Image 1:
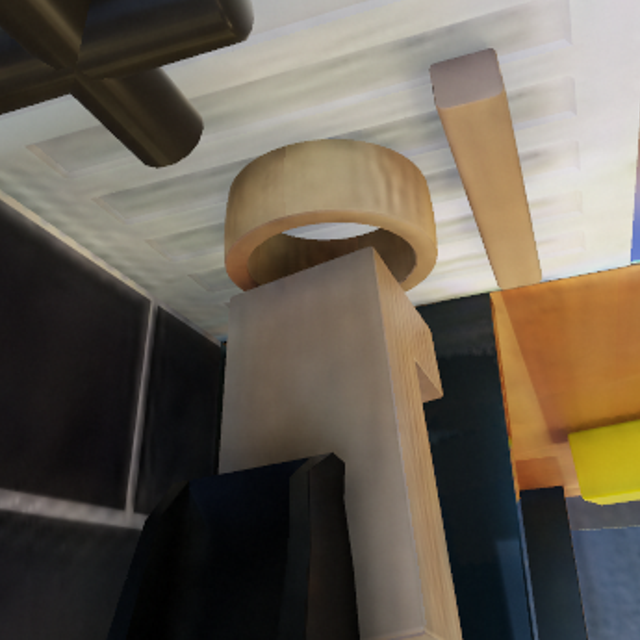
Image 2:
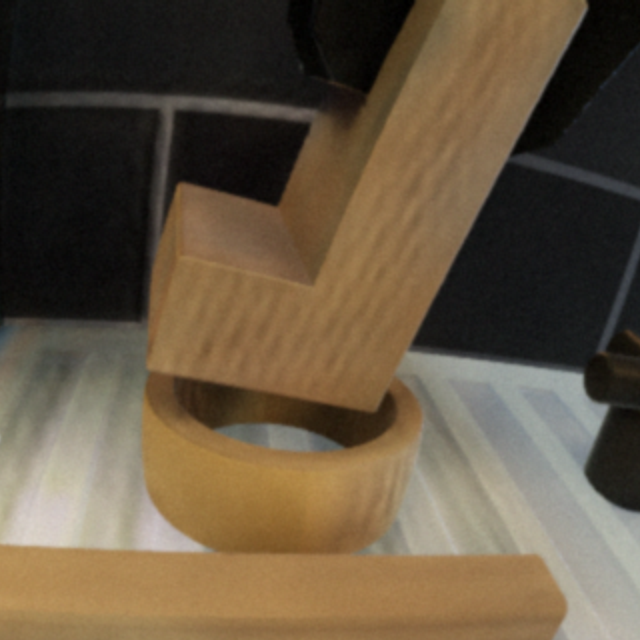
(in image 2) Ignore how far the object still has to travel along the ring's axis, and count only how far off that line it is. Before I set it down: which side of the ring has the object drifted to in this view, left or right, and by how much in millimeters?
Left, 5.6 millimeters
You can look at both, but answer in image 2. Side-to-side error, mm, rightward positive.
-5.6 mm
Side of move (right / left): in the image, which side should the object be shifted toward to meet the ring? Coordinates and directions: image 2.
Right
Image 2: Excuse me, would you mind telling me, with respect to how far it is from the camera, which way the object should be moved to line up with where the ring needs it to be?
Nearer the camera
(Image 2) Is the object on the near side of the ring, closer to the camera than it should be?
No
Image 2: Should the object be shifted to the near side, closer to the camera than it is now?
Yes
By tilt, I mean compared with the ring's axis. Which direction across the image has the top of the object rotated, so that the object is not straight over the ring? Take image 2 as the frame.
Right
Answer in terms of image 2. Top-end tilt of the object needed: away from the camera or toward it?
The top end needs tilting 4° away from the camera.
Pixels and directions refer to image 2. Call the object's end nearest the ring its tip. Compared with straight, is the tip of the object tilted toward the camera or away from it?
The tip is tilted 4° away from the camera.
